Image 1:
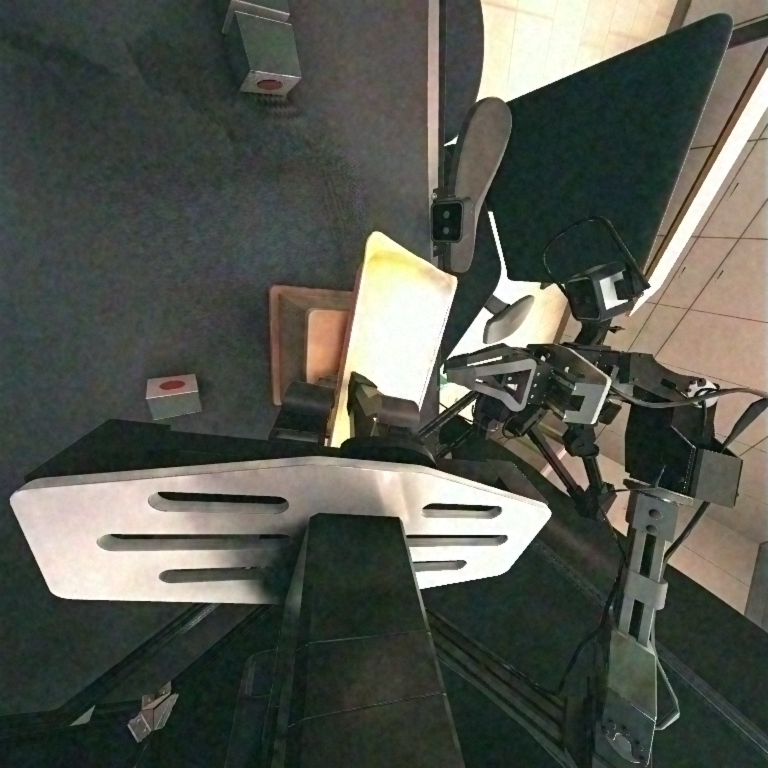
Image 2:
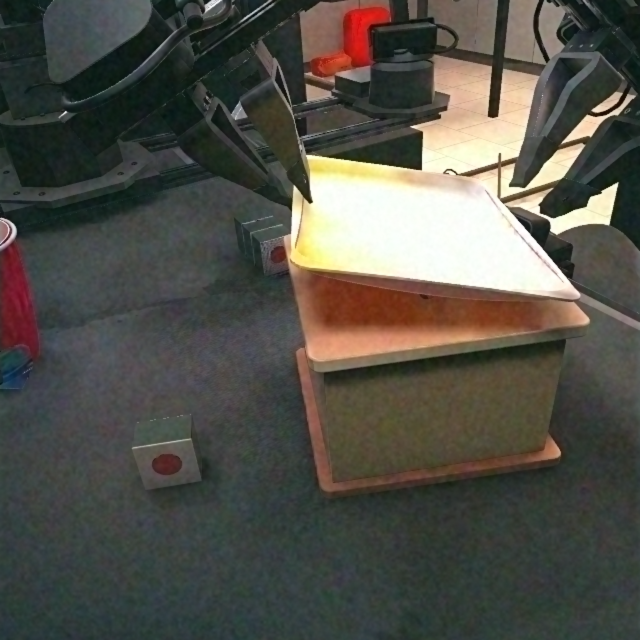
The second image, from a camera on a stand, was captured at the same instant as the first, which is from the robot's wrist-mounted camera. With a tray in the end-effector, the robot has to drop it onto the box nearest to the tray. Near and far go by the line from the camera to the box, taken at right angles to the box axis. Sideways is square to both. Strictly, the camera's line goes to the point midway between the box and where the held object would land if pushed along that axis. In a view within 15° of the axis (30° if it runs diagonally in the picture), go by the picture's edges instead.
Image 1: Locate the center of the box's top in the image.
(374,383)
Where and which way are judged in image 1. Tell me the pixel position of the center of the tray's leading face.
(387,373)
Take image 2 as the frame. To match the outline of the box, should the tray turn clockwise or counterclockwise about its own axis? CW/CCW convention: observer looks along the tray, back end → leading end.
counterclockwise
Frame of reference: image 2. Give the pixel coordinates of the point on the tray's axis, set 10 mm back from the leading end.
(408,212)
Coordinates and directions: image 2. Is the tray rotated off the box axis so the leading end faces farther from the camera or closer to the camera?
closer
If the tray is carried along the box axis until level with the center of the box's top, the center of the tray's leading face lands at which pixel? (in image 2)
(404,256)
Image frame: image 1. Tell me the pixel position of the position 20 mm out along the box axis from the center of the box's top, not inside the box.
(385,392)
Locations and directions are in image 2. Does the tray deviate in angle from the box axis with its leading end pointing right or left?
left
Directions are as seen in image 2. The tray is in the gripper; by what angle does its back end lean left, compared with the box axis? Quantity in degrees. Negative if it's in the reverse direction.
-11
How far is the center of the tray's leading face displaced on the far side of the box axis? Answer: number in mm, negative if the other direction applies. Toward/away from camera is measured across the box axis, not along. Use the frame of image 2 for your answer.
+19.3
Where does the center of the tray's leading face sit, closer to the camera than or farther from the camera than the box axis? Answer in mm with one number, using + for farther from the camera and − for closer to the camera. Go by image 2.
+19.3
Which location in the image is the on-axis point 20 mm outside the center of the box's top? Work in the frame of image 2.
(416,242)
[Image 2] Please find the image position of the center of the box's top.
(415,272)
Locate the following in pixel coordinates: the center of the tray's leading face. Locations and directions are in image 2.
(404,228)
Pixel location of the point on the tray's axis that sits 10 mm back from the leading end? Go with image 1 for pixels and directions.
(396,377)
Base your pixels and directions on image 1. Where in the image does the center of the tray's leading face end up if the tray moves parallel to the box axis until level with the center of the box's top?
(375,365)
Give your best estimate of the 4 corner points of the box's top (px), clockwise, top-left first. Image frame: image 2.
(281,234), (488,209), (595,323), (309,362)
